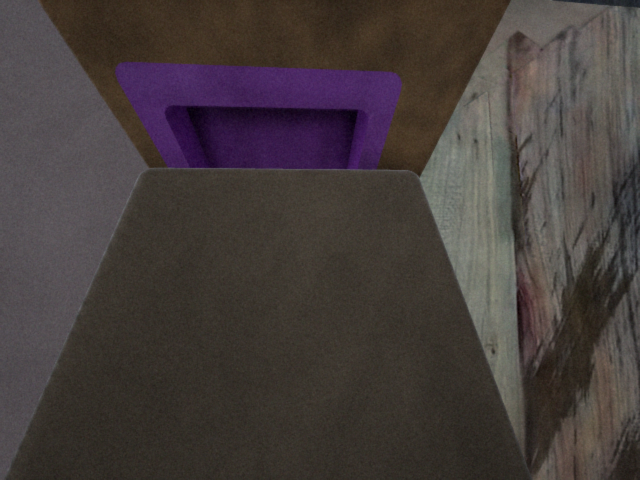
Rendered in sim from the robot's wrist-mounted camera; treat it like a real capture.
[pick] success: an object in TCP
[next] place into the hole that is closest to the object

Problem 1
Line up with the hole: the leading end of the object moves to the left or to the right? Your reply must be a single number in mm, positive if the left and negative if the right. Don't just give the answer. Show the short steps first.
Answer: Leading end at (292, 250), hole at (280, 205)
Gap along the axis ≈ 22.7 mm
Pushed straight in, it lands at (292, 196)
Its miss has a component of 11.3 px to the right
Scale that way ≈ 2.77 px/mm
Offset = 11.3 / 2.77 = 4.1 mm
So: 4.1
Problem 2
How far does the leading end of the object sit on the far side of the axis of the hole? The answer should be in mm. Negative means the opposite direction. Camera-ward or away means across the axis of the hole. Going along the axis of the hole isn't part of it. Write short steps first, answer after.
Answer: Leading end at (292, 250), hole at (280, 205)
Gap along the axis ≈ 22.7 mm
Pushed straight in, it lands at (292, 196)
Its miss has a component of 8.7 px nearer to the camera
Scale that way ≈ 1.94 px/mm
Offset = 8.7 / 1.94 = 4.5 mm
So: -4.5
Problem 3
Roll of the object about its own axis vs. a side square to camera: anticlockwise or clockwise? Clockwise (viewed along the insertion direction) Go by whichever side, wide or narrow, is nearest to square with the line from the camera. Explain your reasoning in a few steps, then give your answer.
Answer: Across its leading end, its midline runs from (208, 252) to (371, 248)
Square to the camera, that would run from (207, 251) to (370, 249)
So it's rolled about 2° anticlockwise
So: anticlockwise
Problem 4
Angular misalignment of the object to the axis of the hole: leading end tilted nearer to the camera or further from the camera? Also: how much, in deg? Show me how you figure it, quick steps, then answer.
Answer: Leading end at (292, 250)
30 mm back along its center line: (293, 361)
If it were straight, that would be at (292, 360)
The difference has a component of 1.7 px further from the camera
At about 0.65 px/mm, that's 1.7 / 0.65 = 2.6 mm
Its rear end leans asin(2.6 / 30) = 5° that way, so its leading end points nearer to the camera
So: 5° nearer
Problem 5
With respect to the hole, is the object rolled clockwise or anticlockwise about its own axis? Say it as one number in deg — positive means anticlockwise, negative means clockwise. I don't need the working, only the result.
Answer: -1
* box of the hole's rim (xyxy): [159, 105, 371, 255]
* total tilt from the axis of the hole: 5°
